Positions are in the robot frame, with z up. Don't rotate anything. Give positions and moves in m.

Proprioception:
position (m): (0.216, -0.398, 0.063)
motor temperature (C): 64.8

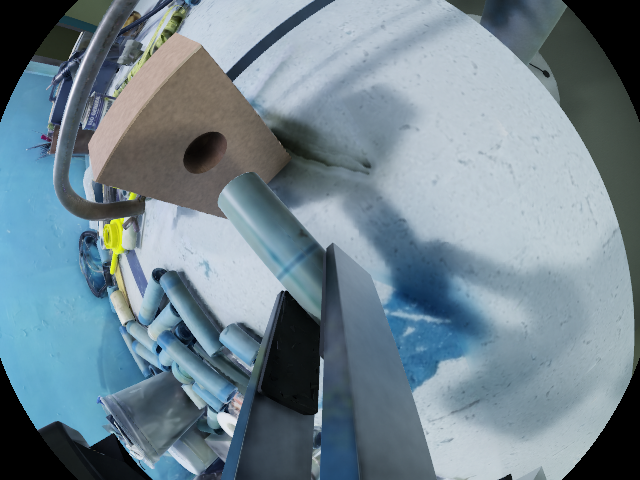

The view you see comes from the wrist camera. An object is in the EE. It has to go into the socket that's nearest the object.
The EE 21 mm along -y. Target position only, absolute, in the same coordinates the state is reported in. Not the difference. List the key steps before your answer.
Now at (0.216, -0.398, 0.063)
Move by (0.000, -0.021, 0.000)
x: 0.216 + 0.000 = 0.216
y: -0.398 - 0.021 = -0.419
z: 0.063 + 0.000 = 0.063
Answer: (0.216, -0.419, 0.063)
